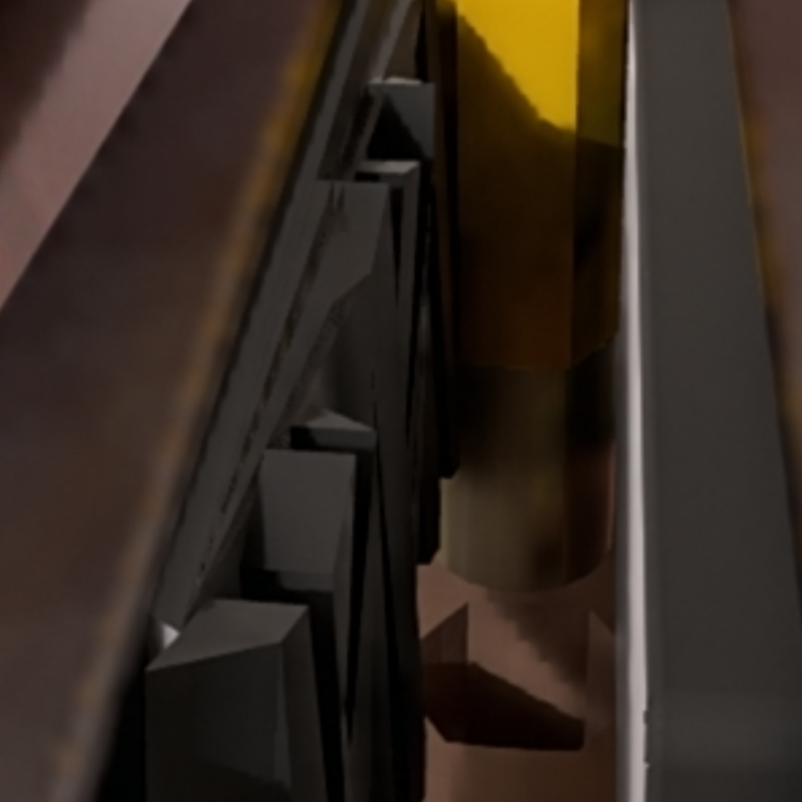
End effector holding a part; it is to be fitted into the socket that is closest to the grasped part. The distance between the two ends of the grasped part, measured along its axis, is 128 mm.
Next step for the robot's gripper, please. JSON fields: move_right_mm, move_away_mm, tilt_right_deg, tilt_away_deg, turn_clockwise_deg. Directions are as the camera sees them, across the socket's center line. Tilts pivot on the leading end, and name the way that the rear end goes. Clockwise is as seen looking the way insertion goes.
{"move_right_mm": 0.1, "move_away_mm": 0.1, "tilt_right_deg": 1, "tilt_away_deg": 0, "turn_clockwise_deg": 0}
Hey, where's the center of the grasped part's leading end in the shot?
(520, 537)
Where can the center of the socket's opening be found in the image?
(520, 672)
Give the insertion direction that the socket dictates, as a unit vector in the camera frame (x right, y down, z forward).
[-0.01, 0.88, 0.48]
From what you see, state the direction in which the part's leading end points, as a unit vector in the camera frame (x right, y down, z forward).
[0.00, 0.87, 0.49]
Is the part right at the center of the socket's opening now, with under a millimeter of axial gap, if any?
No
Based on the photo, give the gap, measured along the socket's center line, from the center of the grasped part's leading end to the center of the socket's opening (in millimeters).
6.8 mm
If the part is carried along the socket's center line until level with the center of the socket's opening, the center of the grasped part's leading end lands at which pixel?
(517, 673)
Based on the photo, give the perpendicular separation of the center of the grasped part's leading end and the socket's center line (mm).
0.1 mm
